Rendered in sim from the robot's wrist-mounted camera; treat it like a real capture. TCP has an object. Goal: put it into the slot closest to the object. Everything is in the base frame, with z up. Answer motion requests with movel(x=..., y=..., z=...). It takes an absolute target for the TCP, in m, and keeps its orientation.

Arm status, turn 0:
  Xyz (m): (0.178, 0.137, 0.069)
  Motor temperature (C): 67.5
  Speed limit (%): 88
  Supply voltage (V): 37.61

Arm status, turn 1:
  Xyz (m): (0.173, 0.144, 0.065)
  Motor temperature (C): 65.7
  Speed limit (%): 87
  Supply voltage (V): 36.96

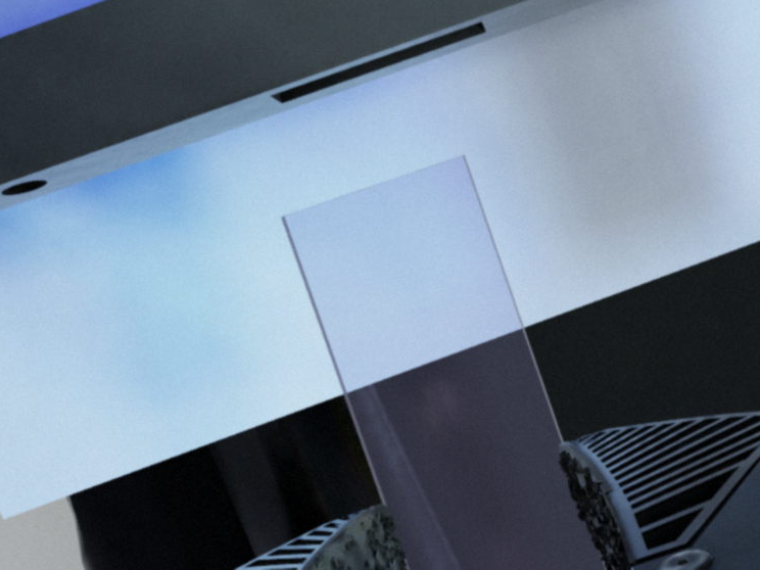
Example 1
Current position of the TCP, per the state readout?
(0.173, 0.144, 0.065)
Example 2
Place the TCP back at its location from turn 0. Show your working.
Now at (0.173, 0.144, 0.065)
Move by (0.005, -0.007, 0.004)
x: 0.173 + 0.005 = 0.178
y: 0.144 - 0.007 = 0.137
z: 0.065 + 0.004 = 0.069
Final answer: movel(x=0.178, y=0.137, z=0.069)
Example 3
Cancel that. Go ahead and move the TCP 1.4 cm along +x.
movel(x=0.187, y=0.144, z=0.065)
